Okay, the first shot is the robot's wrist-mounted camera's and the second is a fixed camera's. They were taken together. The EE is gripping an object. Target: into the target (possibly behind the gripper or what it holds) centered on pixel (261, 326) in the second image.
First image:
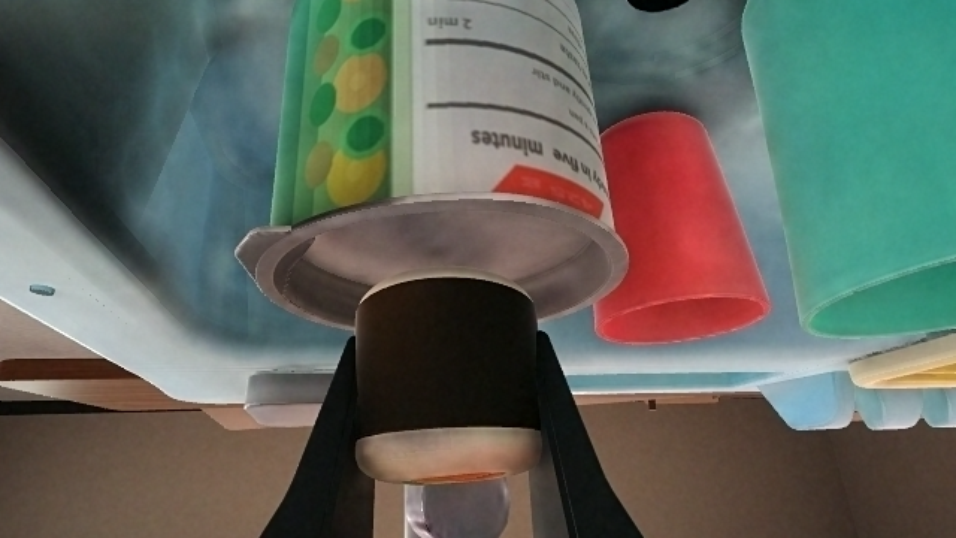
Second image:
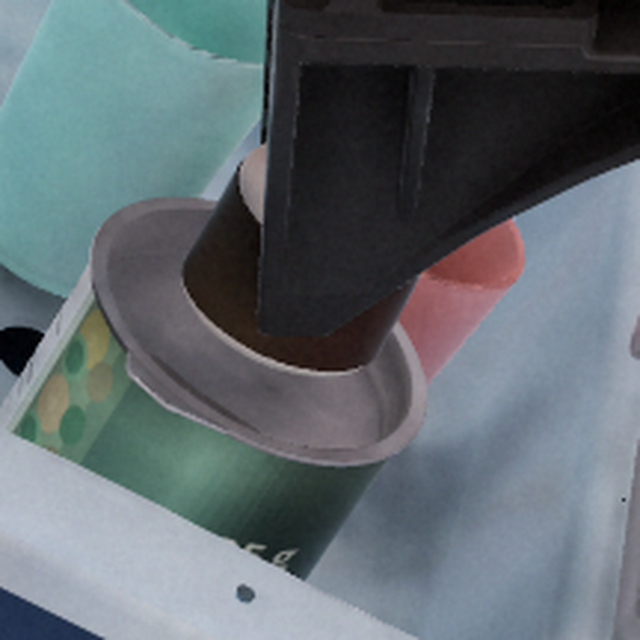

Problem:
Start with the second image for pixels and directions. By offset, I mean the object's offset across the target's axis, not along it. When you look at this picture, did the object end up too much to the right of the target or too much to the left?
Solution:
right

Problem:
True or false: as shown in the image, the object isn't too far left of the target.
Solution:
True

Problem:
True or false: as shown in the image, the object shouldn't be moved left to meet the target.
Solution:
False

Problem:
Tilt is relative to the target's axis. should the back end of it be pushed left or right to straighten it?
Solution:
right
